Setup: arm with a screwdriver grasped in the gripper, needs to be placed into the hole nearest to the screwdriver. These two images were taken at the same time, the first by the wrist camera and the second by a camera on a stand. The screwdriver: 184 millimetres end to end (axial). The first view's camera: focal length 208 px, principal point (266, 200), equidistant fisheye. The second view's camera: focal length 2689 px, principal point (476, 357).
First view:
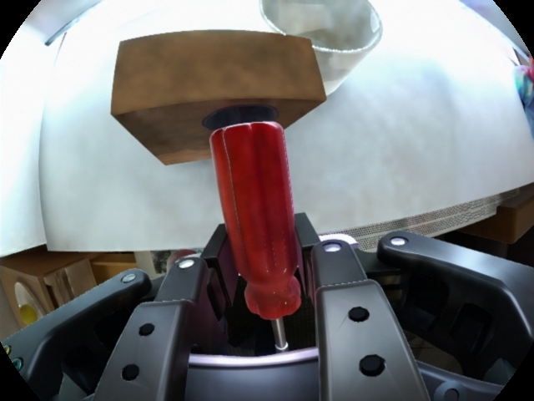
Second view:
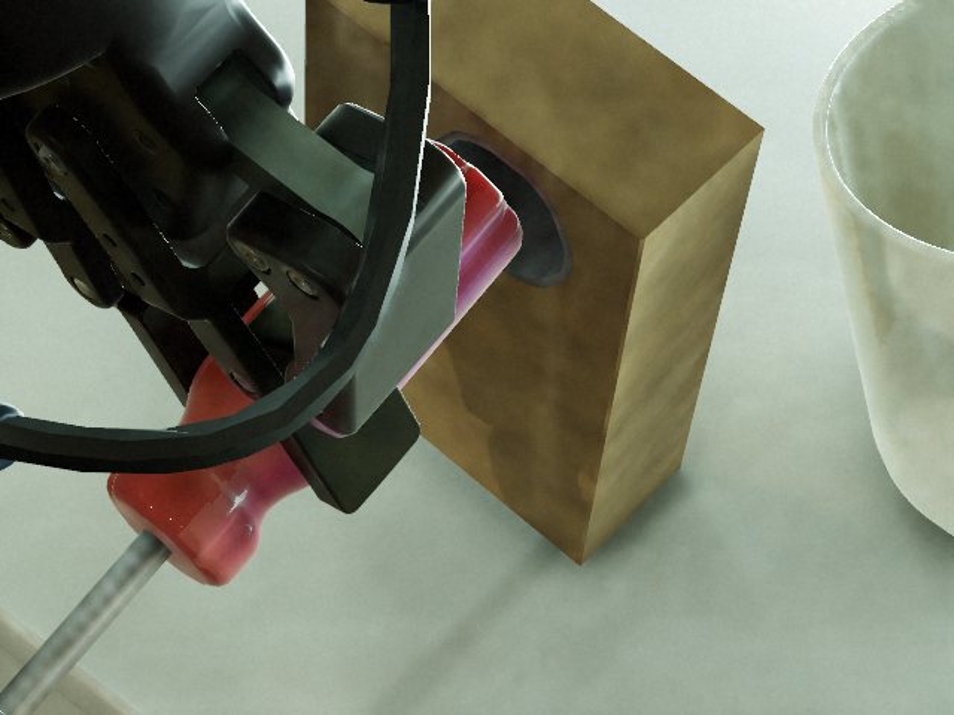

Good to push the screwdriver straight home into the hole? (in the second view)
Not yet. Tilt the screwdriver's tail end 7.2 degrees up in the image and 8.4 degrees toward the camera, pivoting on its leading end. Move the screwdriver 7.4 mm down in the image and 12.2 mm away from the camera. Then push it straight in.

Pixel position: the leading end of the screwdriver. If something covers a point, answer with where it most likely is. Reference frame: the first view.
(245, 125)

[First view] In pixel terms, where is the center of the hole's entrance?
(240, 119)

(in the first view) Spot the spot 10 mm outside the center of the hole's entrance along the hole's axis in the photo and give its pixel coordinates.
(243, 139)

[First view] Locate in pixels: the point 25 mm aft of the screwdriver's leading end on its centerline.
(254, 186)

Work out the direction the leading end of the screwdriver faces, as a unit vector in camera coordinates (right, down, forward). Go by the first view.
[-0.14, -0.96, -0.26]

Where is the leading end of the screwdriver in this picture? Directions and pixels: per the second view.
(468, 185)

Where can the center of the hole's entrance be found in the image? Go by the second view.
(499, 210)

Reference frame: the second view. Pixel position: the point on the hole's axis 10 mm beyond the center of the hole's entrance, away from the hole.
(464, 242)

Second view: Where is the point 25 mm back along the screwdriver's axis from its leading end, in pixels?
(382, 283)

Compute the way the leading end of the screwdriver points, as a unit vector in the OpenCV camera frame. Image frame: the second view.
[0.63, -0.73, 0.28]

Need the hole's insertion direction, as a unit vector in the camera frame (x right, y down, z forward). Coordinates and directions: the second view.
[0.67, -0.61, 0.42]

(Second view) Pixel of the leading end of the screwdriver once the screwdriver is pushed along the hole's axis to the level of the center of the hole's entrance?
(496, 161)

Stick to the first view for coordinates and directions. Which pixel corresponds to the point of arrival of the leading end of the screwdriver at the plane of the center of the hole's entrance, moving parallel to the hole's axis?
(242, 107)
